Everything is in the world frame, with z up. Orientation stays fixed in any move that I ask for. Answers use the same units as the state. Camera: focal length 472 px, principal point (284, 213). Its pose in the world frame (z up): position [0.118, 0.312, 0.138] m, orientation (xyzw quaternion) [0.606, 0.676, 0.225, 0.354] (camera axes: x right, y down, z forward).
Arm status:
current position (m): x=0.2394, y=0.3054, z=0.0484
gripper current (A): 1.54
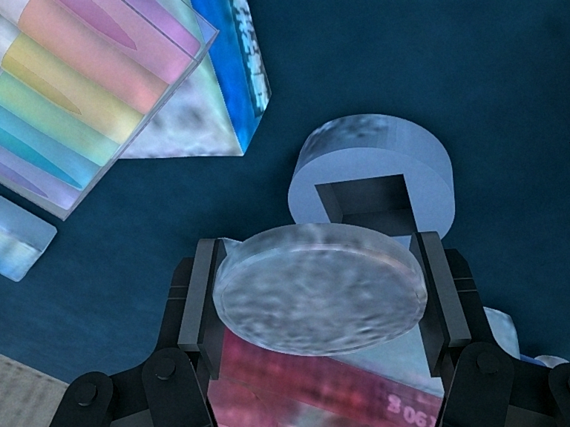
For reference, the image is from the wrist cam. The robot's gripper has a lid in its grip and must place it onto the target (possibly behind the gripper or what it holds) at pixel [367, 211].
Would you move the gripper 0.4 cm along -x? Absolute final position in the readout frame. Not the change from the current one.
x=0.2354, y=0.3054, z=0.0484
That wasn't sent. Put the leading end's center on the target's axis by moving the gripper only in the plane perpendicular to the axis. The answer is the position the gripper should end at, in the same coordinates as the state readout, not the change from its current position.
x=0.2467, y=0.3170, z=0.0484
